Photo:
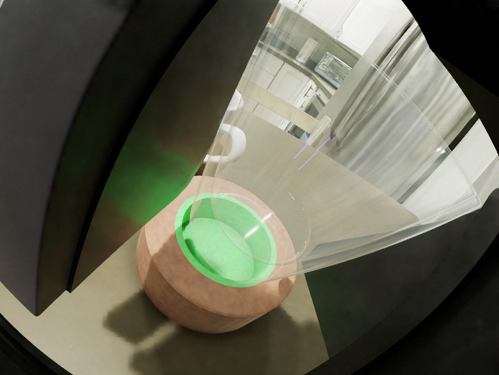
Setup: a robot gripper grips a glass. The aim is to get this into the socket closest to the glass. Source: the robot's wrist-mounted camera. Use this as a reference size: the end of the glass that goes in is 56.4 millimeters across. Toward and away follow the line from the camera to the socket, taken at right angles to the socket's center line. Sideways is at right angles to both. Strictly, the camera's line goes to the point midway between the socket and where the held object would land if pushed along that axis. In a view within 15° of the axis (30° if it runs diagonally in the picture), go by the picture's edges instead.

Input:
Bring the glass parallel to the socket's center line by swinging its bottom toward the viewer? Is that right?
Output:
yes

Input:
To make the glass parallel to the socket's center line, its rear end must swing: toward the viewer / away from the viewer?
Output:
away

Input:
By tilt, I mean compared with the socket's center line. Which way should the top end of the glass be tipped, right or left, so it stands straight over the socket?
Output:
It should be tipped left.

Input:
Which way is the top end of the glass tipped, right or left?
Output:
It's tipped right.

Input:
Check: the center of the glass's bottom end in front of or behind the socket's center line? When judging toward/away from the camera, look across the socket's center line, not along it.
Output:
in front

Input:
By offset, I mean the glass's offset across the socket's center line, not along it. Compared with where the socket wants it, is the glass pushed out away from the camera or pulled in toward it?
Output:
Pulled in
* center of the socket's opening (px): (229, 235)
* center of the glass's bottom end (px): (241, 231)
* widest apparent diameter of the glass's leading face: 110 px
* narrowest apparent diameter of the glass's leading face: 84 px
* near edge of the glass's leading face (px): (210, 269)
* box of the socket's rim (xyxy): [181, 197, 271, 280]
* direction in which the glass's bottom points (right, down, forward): [-0.51, 0.57, 0.65]
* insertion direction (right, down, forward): [-0.49, 0.67, 0.56]
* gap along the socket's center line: 27 mm
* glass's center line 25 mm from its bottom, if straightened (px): (271, 194)
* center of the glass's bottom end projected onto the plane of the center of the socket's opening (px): (217, 260)
